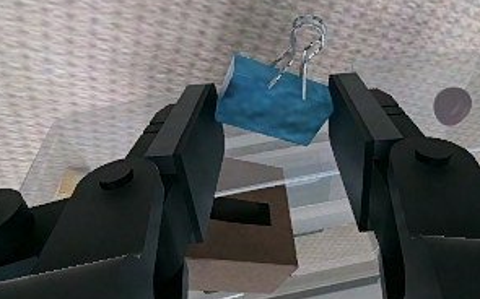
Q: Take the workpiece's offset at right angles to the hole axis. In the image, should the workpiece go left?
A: No
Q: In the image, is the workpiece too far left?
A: Yes
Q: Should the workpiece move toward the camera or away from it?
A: away
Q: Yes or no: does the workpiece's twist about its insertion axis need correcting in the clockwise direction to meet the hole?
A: No
